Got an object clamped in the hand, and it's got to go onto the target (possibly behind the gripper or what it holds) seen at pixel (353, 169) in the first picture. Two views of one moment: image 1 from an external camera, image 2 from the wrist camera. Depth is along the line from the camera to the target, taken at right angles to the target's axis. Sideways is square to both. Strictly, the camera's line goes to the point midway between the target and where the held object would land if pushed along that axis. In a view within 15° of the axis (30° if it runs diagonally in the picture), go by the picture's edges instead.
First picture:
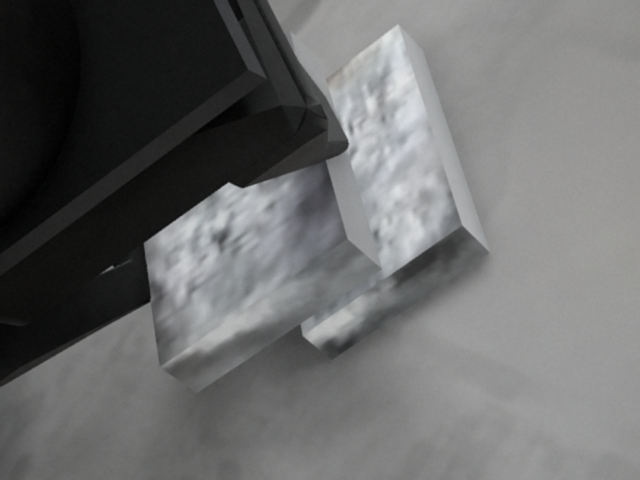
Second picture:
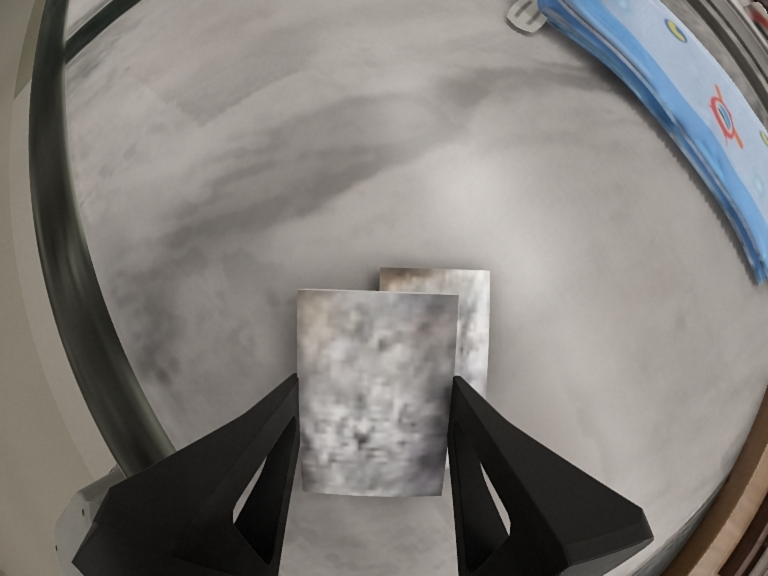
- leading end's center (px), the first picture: [261, 218]
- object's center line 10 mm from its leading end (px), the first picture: [234, 194]
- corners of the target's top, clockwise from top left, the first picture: [264, 124], [399, 22], [463, 224], [301, 337]
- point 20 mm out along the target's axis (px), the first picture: [298, 116]
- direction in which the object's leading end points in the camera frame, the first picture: [0.60, 0.51, 0.62]
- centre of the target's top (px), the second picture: [433, 374]
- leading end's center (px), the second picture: [375, 393]
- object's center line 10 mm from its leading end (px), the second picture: [374, 403]
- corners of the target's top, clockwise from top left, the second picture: [379, 266], [490, 269], [479, 467], [374, 470]
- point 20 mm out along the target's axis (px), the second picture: [442, 386]
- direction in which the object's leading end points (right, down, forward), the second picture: [-0.01, -0.03, 1.00]
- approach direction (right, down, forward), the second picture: [0.00, 0.06, 1.00]
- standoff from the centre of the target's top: 7.8 mm
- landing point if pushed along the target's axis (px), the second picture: [375, 388]
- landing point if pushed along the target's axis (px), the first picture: [283, 237]
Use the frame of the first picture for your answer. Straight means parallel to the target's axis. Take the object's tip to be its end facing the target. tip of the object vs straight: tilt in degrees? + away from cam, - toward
+5°
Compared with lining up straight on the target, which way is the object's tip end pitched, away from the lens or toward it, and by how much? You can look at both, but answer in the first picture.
Away from the lens, 5°
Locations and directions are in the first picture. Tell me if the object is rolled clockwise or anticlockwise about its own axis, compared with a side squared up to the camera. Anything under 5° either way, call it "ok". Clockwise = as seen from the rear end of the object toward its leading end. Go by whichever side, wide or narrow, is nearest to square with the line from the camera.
clockwise
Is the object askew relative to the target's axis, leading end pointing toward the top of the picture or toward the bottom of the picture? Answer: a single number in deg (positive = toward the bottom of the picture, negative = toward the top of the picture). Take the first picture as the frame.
-1
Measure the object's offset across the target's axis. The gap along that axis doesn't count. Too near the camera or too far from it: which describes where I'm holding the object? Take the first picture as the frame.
Too far from it.
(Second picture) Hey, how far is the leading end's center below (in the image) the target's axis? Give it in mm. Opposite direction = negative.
5.2
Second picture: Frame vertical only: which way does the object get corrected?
Toward the top
